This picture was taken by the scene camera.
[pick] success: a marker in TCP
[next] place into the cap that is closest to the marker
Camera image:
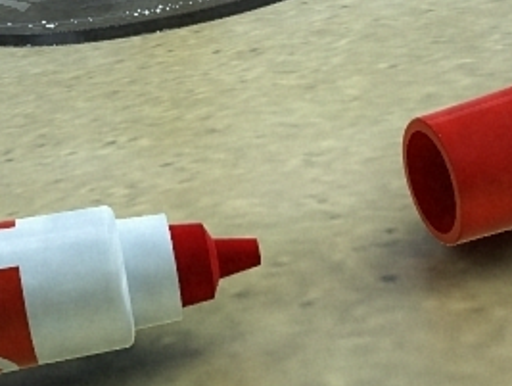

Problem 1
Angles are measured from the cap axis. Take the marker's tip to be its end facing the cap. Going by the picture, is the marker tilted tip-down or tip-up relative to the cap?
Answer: tip-down

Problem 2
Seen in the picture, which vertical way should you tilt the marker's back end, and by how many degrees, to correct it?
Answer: Down, 7°

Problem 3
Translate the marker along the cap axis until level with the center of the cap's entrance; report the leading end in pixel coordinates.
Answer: [442, 195]

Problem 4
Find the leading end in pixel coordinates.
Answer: [258, 251]

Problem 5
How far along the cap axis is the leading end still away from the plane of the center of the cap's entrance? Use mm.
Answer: 24 mm

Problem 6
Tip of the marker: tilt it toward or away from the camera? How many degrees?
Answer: Away, 6°

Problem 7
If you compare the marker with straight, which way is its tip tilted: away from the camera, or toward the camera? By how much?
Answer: Toward the camera, 6 degrees

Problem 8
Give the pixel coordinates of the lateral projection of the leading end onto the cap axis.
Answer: [248, 237]

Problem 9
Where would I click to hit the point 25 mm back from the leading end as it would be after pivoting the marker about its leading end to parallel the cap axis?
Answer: [47, 316]

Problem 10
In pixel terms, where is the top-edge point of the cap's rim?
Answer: [414, 131]

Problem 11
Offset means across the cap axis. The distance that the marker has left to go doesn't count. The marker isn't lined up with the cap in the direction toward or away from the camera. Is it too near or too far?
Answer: Too near

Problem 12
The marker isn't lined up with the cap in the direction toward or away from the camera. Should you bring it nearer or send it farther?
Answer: Farther

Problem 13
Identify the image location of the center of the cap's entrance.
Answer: [430, 182]

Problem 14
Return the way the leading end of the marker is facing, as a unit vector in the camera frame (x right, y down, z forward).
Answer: [0.97, -0.16, 0.17]
